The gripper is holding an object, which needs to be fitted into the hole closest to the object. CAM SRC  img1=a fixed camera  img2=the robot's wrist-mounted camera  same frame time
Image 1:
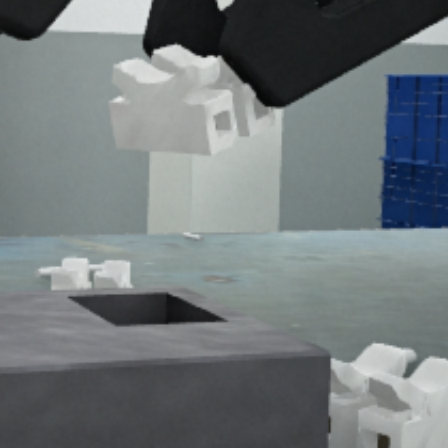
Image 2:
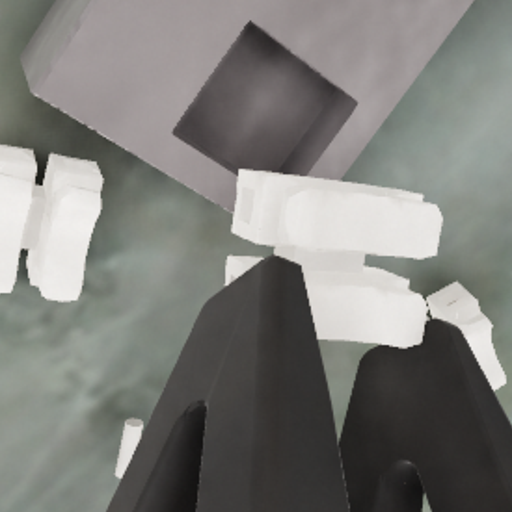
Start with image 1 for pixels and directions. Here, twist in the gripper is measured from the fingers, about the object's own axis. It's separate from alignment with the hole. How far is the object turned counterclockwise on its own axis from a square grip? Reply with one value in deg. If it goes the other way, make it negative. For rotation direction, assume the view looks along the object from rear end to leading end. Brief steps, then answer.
Across its leading end, its midline runs from (149, 135) to (245, 140)
Square in the fingers, that would run from (160, 131) to (234, 144)
So it's rolled about 15° counterclockwise
Answer: 15
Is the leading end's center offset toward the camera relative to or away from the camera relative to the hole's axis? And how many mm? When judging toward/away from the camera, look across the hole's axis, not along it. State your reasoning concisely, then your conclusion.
Image 1: leading end at (195, 137), hole at (143, 308)
Image 2: leading end at (305, 250), hole at (268, 117)
Let g be the gap along the axis, d the offset away from image 1's camera, and s the offset to the right in image 1
s ≈ 7.3 mm
In image 1 it looks 27.4 mm out along the axis: 0.98 g + 0.21 d = 27.4
In image 2 it looks 13.4 mm out along the axis: 0.42 g + 0.85 d - 0.3 s = 13.4
Solving: g = 26.9 mm, d = 5.1 mm
Answer: Away, 5.1 mm
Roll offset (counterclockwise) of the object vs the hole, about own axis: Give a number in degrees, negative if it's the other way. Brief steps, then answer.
Across its leading end, its midline runs from (149, 135) to (245, 140)
Matched to the hole, that would run from (168, 129) to (226, 147)
So it's rolled about 24° counterclockwise
Answer: 24
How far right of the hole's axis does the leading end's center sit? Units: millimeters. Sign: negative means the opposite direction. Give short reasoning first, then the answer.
Leading end at (195, 137), hole at (143, 308)
Gap along the axis ≈ 27.1 mm
Pushed straight in, it lands at (189, 304)
Its miss has a component of 46.2 px right
Scale that way ≈ 6.36 px/mm
Offset = 46.2 / 6.36 = 7.3 mm
Answer: 7.3
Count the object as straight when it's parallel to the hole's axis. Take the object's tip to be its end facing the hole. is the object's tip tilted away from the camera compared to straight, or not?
yes
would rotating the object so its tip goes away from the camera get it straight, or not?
no
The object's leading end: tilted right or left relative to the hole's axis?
Right
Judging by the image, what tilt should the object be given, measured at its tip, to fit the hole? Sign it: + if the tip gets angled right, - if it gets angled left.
-11°
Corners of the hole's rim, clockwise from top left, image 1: (65, 296), (167, 292), (229, 321), (115, 326)
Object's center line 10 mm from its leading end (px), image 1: (185, 77)
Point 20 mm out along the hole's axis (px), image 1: (147, 182)
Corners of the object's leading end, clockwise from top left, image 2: (237, 167), (387, 187), (365, 324), (217, 317)
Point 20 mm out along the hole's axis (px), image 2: (320, 165)
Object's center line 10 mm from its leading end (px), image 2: (345, 266)
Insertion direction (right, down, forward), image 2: [-0.34, -0.44, 0.83]
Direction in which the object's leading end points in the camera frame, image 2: [-0.41, -0.18, 0.89]
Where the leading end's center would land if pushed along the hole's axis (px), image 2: (238, 170)
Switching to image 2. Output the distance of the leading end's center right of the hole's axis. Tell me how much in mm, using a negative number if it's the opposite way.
-4.6
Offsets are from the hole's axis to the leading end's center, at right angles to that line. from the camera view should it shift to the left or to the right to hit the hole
to the right
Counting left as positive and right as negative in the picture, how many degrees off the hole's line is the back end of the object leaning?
-5°
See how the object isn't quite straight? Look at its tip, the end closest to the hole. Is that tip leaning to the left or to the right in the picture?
Left
